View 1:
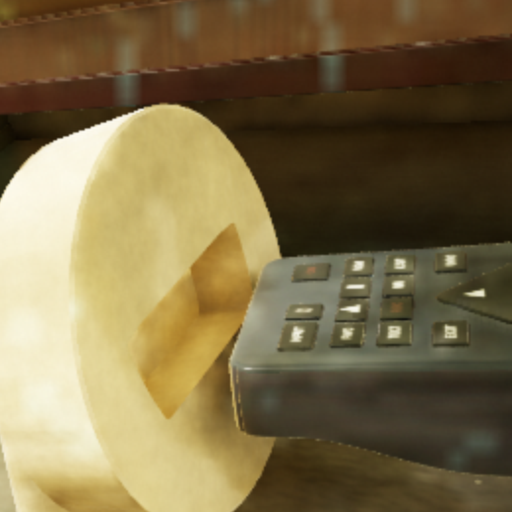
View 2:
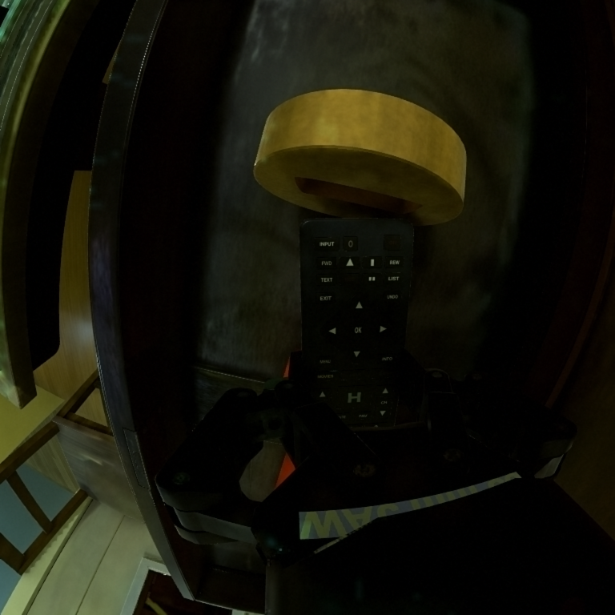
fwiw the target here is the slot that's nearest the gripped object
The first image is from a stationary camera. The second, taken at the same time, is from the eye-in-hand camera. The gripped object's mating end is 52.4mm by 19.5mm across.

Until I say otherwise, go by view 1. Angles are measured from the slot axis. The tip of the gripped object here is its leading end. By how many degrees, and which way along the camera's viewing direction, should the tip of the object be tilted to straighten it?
16° away from the camera
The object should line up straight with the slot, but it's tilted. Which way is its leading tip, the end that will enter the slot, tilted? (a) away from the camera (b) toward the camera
b
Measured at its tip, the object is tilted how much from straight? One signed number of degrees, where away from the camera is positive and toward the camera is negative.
-16°
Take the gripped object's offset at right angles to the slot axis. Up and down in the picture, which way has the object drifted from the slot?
Down
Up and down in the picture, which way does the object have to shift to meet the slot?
Up
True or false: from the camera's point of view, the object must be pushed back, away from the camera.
False
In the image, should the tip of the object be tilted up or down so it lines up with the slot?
down
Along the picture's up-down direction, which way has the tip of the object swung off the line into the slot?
Upward
